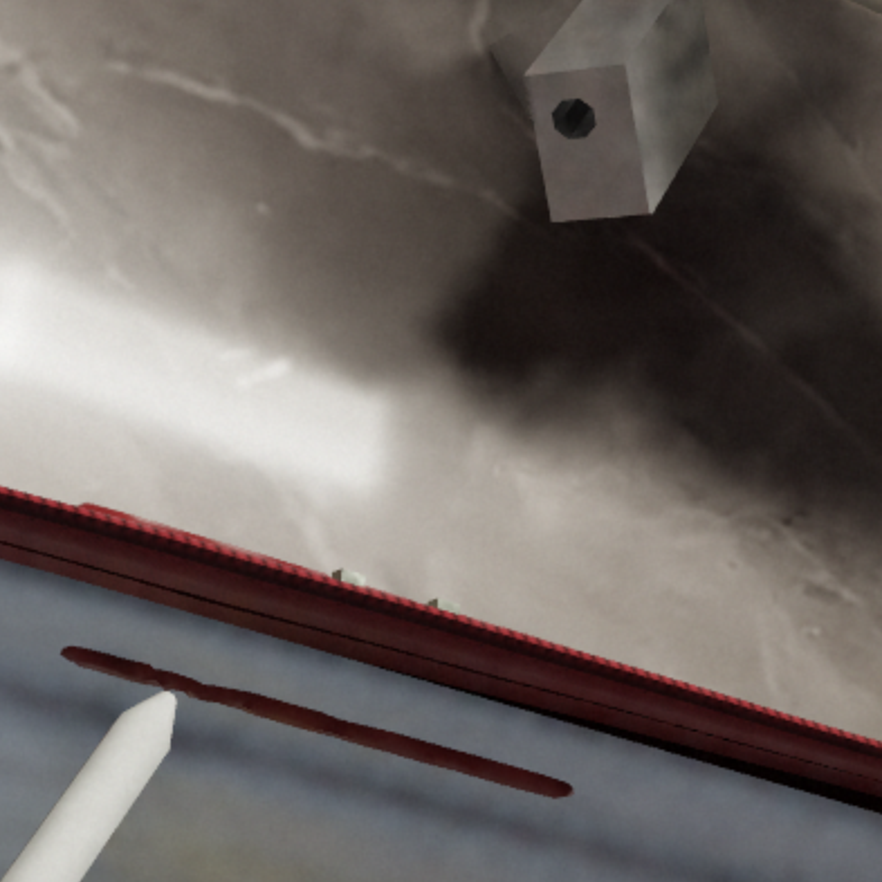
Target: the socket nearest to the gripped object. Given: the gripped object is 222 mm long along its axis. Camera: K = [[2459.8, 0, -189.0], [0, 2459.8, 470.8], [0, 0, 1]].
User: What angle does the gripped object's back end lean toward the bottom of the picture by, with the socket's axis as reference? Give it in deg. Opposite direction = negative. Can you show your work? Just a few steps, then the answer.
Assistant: Leading end at (168, 697)
20 mm back along its center line: (95, 801)
If it were straight, that would be at (92, 805)
The difference has a component of 4.3 px toward the top of the picture
At about 7.83 px/mm, that's 4.3 / 7.83 = 0.5 mm
Its back end leans asin(0.5 / 20) = 1° that way, so its leading end points toward the bottom of the picture
Answer: -1
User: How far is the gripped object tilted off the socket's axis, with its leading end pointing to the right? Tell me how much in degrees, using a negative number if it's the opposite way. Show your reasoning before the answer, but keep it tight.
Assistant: Leading end at (168, 697)
20 mm back along its center line: (95, 801)
If it were straight, that would be at (92, 805)
The difference has a component of 3.1 px to the right
At about 9.8 px/mm, that's 3.1 / 9.8 = 0.3 mm
Its back end leans asin(0.3 / 20) = 1° that way, so its leading end points to the left
Answer: -1
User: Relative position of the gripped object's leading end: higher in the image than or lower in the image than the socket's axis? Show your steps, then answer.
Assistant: Leading end at (168, 697), socket at (573, 119)
Gap along the axis ≈ 183.5 mm
Pushed straight in, it lands at (598, 89)
Its miss has a component of 33.3 px toward the top of the picture
Scale that way ≈ 5.83 px/mm
Offset = 33.3 / 5.83 = 5.7 mm
Answer: Higher
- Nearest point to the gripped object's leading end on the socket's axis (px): (137, 732)
